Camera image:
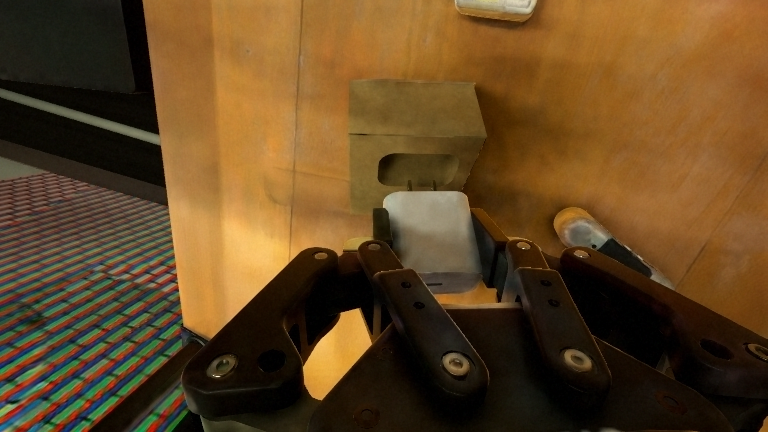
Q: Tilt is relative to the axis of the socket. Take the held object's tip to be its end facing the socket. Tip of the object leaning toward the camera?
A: No

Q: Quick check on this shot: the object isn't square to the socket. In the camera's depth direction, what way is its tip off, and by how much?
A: Away from the camera, 2°

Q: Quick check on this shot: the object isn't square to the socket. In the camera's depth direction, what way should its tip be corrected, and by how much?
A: Toward the camera, 2°

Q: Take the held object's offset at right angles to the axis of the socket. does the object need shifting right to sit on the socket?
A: no

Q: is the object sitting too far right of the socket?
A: yes
